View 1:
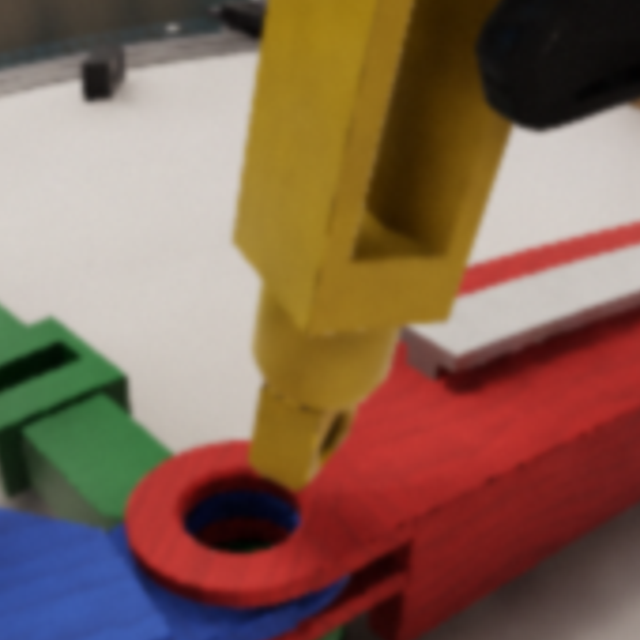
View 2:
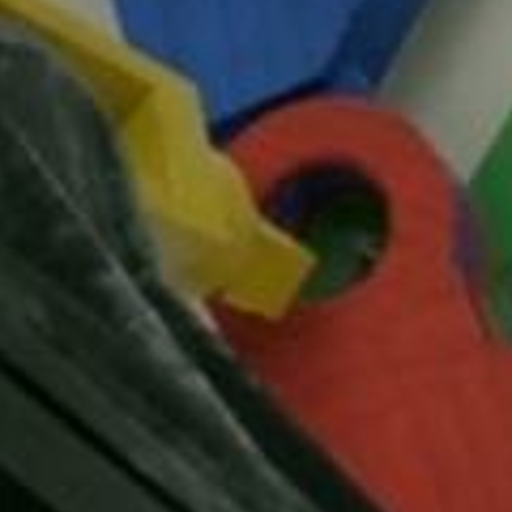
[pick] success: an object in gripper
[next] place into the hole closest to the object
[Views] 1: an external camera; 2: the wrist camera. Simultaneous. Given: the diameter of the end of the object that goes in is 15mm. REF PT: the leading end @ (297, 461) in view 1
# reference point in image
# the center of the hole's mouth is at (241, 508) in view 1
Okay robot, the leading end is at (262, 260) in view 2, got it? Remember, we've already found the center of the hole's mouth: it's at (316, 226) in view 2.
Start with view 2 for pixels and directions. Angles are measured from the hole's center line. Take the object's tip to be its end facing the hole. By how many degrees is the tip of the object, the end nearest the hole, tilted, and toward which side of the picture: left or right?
6° to the right
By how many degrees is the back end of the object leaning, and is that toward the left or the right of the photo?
6°, toward the left.
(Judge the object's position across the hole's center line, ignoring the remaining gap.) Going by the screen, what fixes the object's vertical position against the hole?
Bring it higher
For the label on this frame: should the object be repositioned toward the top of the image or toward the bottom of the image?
Top
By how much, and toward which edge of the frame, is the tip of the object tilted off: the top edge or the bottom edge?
6° toward the top edge
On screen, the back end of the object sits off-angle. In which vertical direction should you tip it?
Up
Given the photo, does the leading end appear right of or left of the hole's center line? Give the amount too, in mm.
3.7 mm left
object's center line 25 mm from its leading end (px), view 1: (328, 320)
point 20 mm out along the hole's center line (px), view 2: (256, 168)
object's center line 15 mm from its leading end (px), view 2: (201, 232)
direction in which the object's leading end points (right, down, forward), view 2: [0.56, 0.38, 0.73]
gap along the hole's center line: 10.3 mm
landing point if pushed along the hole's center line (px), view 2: (294, 288)
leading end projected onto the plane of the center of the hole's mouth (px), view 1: (295, 514)
